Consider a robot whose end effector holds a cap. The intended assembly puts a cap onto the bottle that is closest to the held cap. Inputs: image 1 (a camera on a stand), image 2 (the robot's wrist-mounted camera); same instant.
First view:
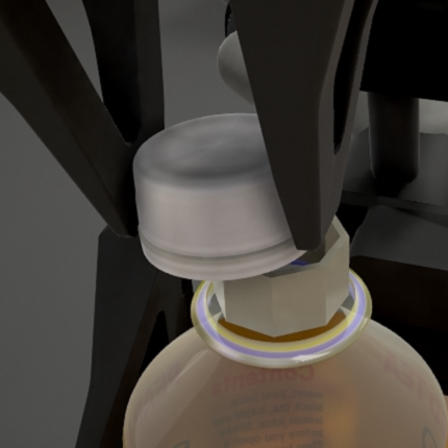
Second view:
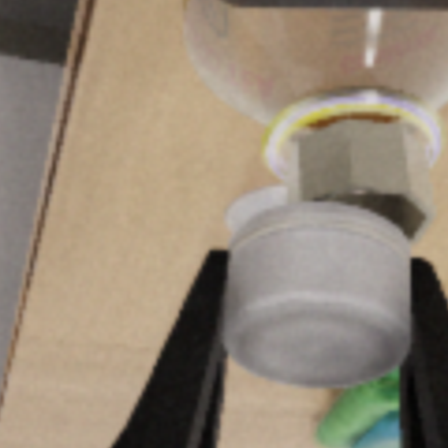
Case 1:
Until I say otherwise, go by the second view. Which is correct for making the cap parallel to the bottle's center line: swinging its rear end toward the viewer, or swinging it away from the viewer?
away
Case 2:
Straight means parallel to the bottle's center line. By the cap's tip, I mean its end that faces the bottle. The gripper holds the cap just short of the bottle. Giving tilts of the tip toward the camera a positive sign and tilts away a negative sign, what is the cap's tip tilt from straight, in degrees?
-5°
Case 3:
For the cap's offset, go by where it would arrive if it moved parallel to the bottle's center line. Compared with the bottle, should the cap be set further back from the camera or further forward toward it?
Further forward
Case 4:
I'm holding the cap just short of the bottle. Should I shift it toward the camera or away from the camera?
I should shift it toward the camera.
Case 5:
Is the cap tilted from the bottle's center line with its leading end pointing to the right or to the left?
right
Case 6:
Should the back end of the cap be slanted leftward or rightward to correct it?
It should be slanted rightward.
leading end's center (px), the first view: (231, 232)
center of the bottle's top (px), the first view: (278, 234)
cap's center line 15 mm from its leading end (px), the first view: (220, 151)
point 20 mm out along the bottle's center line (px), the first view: (274, 132)
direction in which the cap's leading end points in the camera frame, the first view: [0.09, 0.90, 0.42]
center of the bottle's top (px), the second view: (361, 224)
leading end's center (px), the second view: (319, 255)
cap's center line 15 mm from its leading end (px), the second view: (316, 343)
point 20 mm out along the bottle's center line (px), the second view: (373, 347)
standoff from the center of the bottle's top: 2.7 mm
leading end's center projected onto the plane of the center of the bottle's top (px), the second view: (318, 241)
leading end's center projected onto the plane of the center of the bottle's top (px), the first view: (232, 245)
